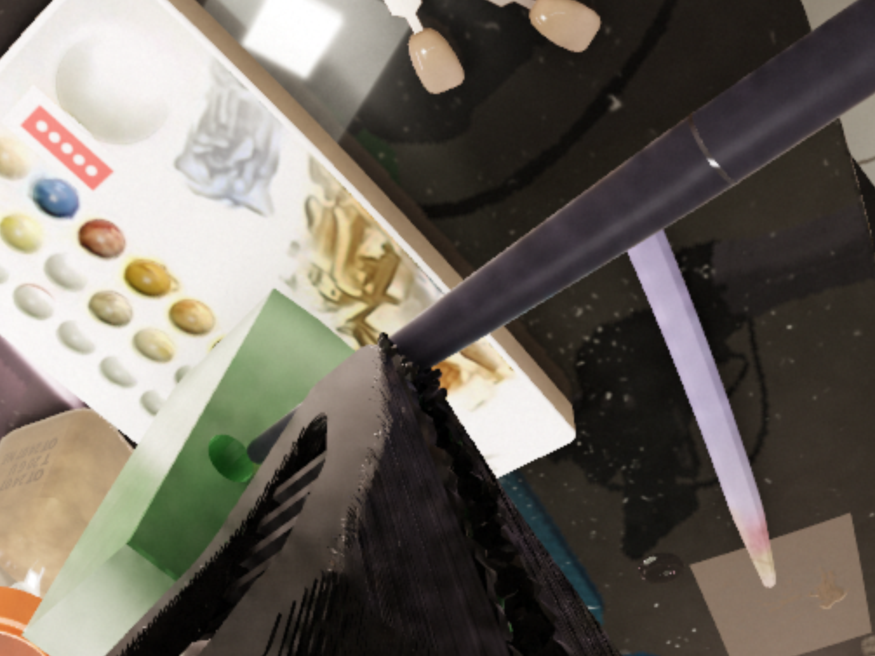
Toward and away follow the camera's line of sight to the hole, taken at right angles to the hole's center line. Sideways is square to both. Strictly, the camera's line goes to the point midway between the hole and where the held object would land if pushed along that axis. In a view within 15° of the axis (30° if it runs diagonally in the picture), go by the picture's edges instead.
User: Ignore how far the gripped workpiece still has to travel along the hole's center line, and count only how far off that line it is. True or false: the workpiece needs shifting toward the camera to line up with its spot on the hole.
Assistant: True

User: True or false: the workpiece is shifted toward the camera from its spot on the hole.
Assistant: False

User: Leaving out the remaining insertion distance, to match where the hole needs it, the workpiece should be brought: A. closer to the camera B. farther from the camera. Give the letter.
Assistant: A

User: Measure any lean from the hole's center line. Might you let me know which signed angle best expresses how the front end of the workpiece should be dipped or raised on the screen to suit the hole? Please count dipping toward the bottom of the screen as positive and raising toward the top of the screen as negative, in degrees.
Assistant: +4°

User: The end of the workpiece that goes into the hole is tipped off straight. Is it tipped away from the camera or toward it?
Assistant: away

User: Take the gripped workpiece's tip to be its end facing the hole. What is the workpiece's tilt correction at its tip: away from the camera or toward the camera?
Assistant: The tip needs 8° toward the camera.

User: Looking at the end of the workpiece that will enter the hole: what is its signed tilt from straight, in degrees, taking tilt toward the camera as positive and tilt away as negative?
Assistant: -8°
